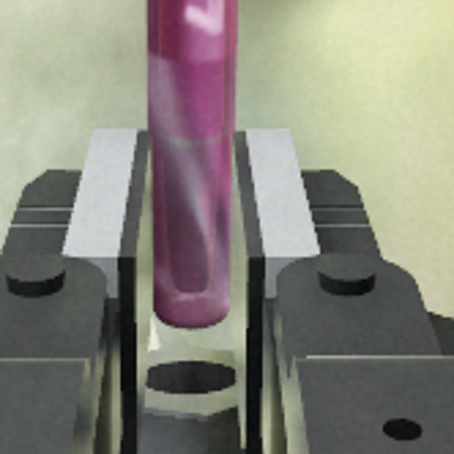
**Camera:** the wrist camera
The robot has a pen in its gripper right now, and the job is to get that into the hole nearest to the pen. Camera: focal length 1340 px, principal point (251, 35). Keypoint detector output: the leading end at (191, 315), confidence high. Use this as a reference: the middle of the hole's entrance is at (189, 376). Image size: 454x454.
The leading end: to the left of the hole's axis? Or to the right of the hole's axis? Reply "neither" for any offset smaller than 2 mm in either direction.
neither
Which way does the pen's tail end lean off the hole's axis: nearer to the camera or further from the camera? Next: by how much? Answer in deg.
13.8° nearer
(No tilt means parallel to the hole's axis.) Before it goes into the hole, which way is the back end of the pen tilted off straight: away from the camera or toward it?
The back end is tilted 13.8° toward the camera.
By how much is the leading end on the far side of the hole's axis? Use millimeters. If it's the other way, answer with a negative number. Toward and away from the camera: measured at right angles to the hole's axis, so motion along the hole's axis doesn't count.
+1.9
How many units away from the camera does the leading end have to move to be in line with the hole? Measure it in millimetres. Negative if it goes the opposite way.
-1.9
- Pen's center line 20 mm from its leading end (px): (192, 161)
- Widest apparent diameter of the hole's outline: 101 px
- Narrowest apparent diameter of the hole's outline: 34 px
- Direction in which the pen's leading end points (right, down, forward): [-0.02, 0.95, 0.32]
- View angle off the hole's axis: 70.9°
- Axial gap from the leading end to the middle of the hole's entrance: 6.9 mm
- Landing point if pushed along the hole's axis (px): (191, 371)
